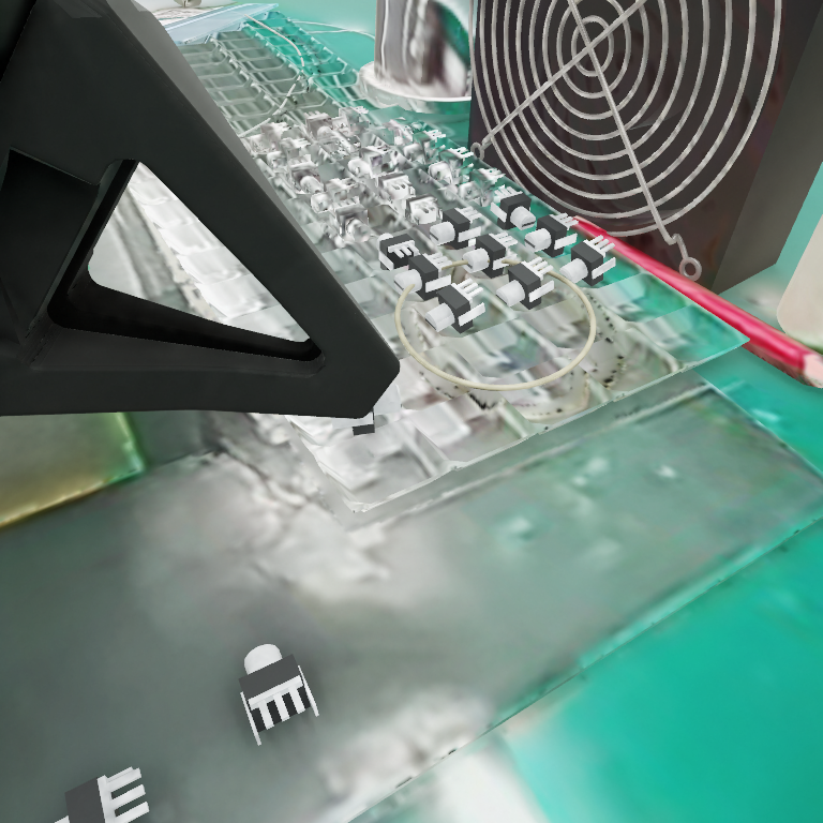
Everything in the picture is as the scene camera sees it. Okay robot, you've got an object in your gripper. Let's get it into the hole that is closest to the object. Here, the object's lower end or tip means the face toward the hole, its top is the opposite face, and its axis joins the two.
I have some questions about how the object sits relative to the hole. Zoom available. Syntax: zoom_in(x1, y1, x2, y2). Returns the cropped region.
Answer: zoom_in(190, 310, 490, 610)
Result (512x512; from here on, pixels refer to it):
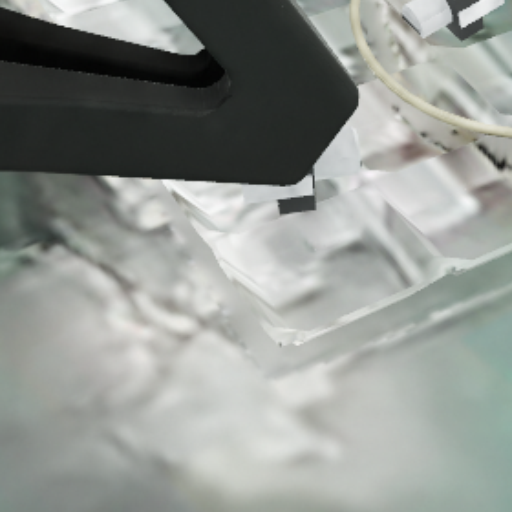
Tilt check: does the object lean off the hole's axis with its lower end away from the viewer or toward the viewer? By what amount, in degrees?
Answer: 0°
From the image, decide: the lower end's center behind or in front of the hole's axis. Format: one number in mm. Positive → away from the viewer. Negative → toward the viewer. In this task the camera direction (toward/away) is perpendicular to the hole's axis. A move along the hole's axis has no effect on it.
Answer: 5
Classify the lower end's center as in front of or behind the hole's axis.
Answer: Behind
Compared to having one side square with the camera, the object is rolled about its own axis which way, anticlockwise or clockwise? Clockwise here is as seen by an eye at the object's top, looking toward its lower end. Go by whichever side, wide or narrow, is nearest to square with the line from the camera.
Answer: Anticlockwise
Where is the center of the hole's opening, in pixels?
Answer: [328, 259]
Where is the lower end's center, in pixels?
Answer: [292, 185]
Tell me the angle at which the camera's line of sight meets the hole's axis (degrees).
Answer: 41
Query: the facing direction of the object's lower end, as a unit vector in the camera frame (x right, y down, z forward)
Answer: [0.00, 0.71, 0.71]
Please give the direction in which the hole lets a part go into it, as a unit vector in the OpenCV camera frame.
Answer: [-0.01, 0.71, 0.70]
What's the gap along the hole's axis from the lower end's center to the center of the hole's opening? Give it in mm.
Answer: 9 mm
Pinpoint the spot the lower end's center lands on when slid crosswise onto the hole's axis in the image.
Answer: [326, 209]
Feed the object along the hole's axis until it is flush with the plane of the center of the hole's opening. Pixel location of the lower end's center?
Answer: [295, 234]
